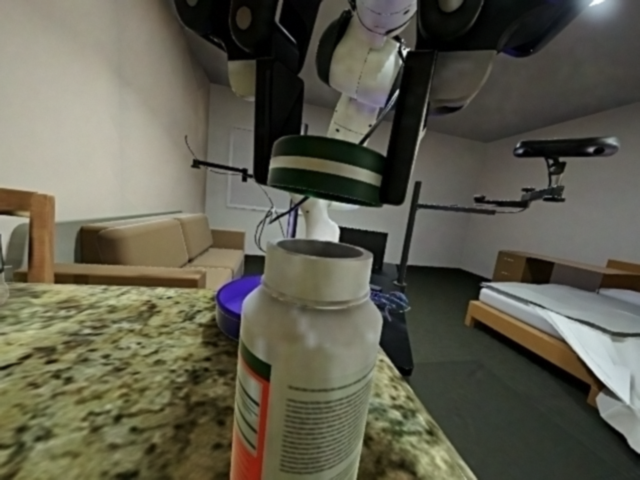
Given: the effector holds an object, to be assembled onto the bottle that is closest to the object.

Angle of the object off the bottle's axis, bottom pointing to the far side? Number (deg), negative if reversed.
-1.1
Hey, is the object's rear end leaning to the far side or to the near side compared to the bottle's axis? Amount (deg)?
1.1° to the far side
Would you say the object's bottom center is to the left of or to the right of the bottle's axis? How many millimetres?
0.4 mm left
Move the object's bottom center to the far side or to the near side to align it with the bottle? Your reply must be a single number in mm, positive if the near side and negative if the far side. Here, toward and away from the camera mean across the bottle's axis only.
-0.2
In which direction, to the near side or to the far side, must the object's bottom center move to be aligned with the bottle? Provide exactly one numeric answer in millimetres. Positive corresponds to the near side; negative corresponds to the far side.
-0.2
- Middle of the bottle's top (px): (320, 247)
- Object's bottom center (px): (325, 197)
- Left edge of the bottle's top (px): (267, 241)
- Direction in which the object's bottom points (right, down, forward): [-0.19, 0.97, 0.13]
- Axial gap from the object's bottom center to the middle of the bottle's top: 17.8 mm
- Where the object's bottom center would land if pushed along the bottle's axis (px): (319, 247)
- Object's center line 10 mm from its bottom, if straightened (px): (328, 167)
